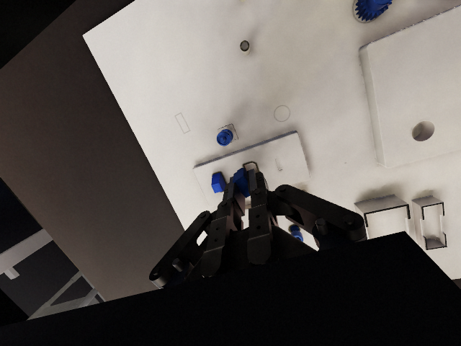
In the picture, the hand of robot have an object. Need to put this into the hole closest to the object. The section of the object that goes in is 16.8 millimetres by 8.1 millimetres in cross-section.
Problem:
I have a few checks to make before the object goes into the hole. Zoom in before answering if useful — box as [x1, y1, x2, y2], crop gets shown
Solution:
[200, 120, 300, 220]
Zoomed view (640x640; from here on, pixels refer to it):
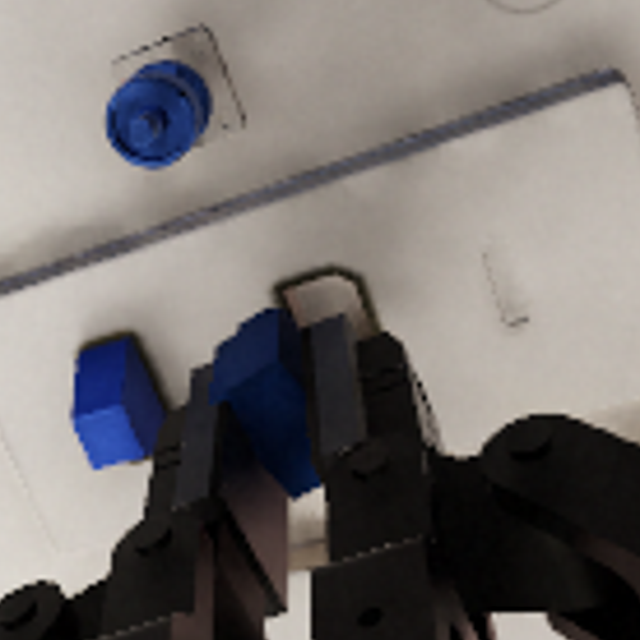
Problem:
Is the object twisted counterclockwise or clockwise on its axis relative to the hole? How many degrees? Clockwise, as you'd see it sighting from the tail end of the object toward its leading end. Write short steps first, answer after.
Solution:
Across its leading end, its midline runs from x=267, y=362 to x=308, y=337
Matched to the hole, that would run from x=264, y=357 to x=311, y=342
So it's rolled about 16° counterclockwise
Answer: 16° counterclockwise
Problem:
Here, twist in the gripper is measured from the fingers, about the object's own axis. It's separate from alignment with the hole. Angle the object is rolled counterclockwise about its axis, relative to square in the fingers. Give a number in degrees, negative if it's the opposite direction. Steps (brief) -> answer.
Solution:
Across its leading end, its midline runs from x=267, y=362 to x=308, y=337
Square in the fingers, that would run from x=265, y=358 to x=310, y=341
So it's rolled about 12° counterclockwise
Answer: 12
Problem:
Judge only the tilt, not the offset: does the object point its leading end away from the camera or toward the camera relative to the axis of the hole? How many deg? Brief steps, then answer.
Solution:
Leading end at x=287, y=350
20 mm back along its center line: x=287, y=412
If it were straight, that would be at x=276, y=398
The difference has a component of 13.3 px away from the camera
At about 6.24 px/mm, that's 13.3 / 6.24 = 2.1 mm
Its tail end leans asin(2.1 / 20) = 6° that way, so its leading end points toward the camera
Answer: 6° toward
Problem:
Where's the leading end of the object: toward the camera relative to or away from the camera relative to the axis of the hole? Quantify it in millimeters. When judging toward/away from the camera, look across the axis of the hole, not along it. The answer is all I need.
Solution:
1.9 mm away
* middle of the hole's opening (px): x=335, y=334
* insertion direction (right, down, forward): [0.15, -0.35, 0.93]
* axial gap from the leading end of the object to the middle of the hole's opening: 5.9 mm
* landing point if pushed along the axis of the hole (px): x=290, y=337
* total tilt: 8°
